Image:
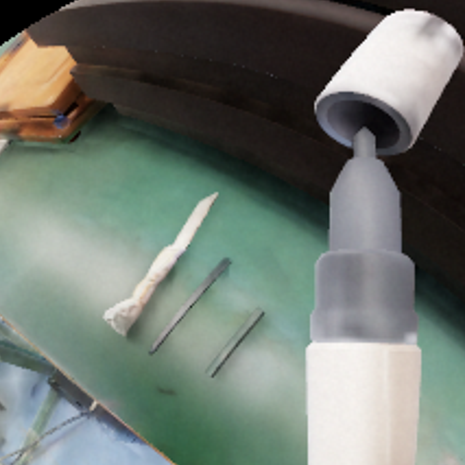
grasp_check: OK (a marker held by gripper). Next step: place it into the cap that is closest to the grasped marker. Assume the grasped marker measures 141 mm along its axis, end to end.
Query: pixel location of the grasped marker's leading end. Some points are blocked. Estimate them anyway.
(364, 128)

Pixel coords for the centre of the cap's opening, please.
(362, 125)

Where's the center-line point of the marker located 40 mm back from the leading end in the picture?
(363, 383)

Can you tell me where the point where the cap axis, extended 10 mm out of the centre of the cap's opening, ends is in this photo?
(335, 170)

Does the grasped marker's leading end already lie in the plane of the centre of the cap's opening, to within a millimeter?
Yes

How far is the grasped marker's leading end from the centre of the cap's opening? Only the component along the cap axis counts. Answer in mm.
0 mm

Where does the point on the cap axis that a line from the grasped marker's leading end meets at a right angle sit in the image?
(362, 126)

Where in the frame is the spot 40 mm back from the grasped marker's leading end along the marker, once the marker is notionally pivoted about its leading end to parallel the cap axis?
(246, 363)

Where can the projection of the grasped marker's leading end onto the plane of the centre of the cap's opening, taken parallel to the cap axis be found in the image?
(365, 127)

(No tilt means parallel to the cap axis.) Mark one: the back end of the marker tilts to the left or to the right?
right

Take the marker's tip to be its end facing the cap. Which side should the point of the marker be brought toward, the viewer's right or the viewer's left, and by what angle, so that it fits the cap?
The viewer's right, 24°

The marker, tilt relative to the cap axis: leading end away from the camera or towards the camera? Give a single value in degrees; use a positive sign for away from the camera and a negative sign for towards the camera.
-6

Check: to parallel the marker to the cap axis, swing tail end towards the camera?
Yes
